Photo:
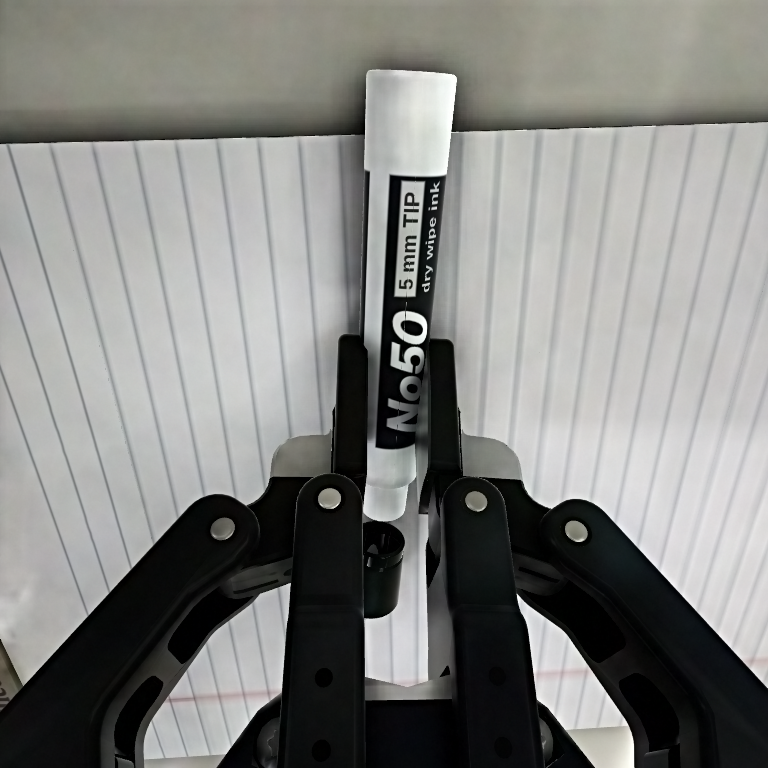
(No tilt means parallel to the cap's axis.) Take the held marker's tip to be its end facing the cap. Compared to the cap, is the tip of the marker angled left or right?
Right.
